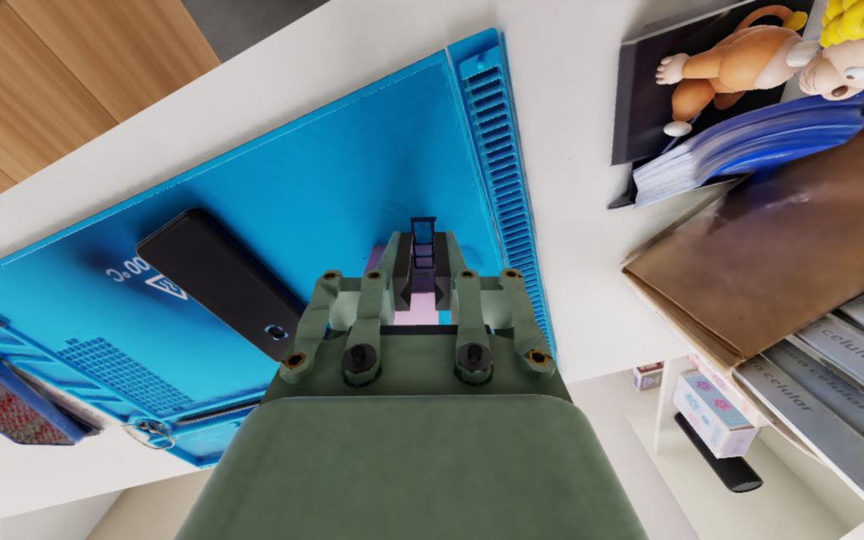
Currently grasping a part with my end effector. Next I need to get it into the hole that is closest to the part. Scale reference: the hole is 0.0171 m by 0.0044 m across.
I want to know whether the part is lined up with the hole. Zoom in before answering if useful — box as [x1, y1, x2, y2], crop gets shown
[370, 190, 480, 300]
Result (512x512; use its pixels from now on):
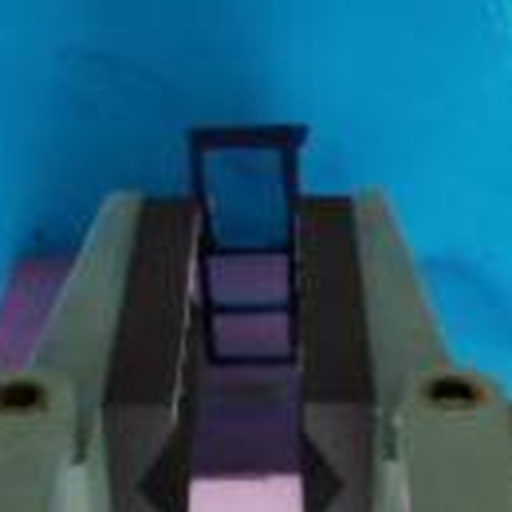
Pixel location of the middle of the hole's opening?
(221, 391)
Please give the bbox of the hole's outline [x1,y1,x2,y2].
[163, 381, 278, 402]
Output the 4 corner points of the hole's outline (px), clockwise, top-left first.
(164, 385), (278, 381), (278, 397), (163, 402)
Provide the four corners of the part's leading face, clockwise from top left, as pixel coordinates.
(206, 361), (301, 359), (301, 365), (205, 368)
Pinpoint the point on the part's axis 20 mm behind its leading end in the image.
(245, 245)
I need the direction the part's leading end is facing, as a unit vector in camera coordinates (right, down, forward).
[0.04, 0.80, 0.59]
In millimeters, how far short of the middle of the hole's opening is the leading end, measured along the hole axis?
6 mm
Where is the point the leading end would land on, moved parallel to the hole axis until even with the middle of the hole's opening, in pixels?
(255, 398)
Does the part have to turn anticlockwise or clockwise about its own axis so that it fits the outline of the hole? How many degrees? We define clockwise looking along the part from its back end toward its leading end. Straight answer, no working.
2° anticlockwise
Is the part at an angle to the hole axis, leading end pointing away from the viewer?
yes
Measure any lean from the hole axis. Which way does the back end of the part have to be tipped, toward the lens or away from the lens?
Away from the lens
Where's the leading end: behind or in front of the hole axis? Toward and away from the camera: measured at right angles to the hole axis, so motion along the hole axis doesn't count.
in front
